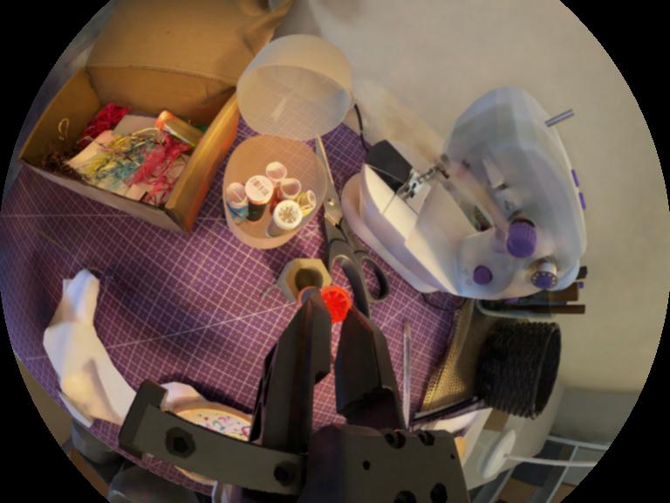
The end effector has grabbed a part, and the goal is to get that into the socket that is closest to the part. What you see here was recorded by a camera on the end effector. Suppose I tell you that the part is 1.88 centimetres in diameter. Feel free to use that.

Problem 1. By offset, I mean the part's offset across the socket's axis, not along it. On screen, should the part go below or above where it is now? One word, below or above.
above

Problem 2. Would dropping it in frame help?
No

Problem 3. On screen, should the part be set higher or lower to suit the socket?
higher

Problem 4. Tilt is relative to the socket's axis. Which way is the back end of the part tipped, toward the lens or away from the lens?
Toward the lens
